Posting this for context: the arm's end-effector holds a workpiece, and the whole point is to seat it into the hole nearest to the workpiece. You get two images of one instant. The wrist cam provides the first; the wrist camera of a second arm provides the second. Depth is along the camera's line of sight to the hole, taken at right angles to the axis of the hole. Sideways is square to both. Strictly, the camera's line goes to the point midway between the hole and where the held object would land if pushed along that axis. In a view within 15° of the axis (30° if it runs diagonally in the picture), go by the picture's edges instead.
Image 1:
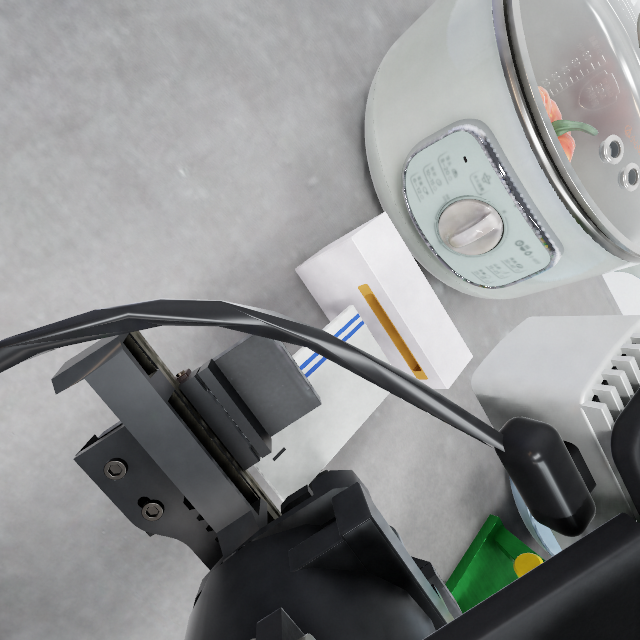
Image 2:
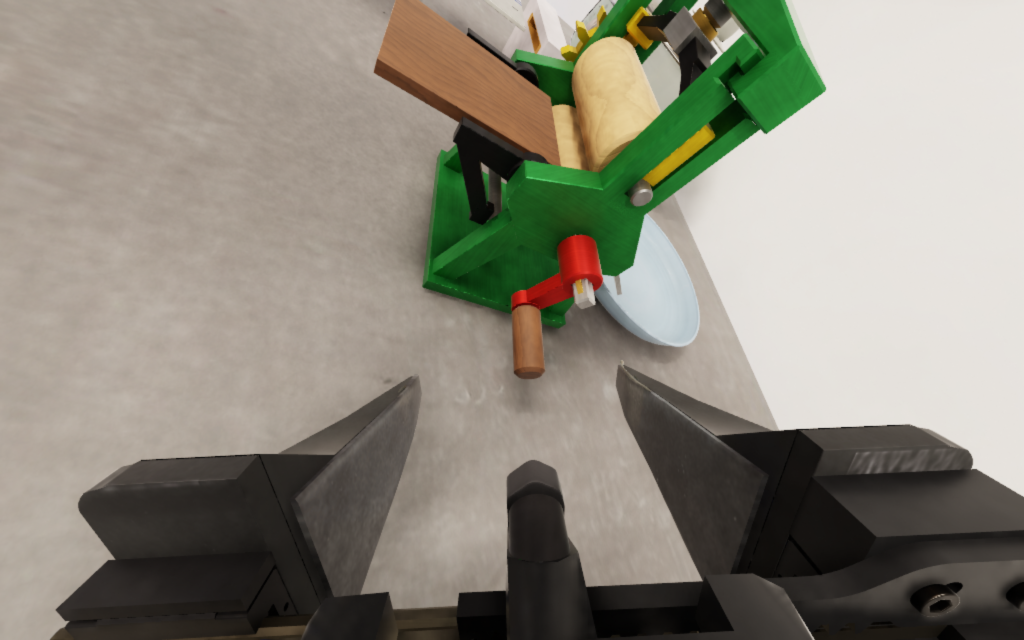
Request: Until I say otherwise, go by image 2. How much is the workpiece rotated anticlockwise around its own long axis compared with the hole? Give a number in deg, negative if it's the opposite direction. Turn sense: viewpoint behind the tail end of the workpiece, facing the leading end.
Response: -2
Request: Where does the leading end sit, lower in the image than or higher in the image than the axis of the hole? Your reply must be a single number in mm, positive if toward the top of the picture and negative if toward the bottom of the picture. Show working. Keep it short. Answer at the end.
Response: Leading end at [522, 16], hole at [533, 33]
Gap along the axis ≈ 17.8 mm
Pushed straight in, it lands at [535, 26]
Its miss has a component of 6.2 px toward the top of the picture
Scale that way ≈ 1.14 px/mm
Offset = 6.2 / 1.14 = 5.4 mm
=> 5.4
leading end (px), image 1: [376, 343]
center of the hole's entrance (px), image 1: [393, 333]
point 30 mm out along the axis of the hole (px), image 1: [364, 363]
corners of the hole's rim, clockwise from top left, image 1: [363, 295], [372, 292], [422, 371], [413, 371]
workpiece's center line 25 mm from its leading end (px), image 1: [349, 370]
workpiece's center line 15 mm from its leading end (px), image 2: [511, 6]
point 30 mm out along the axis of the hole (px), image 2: [511, 15]
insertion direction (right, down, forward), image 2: [0.82, 0.17, 0.55]
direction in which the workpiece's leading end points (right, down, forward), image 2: [0.83, 0.16, 0.54]
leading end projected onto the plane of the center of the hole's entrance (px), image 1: [393, 325]
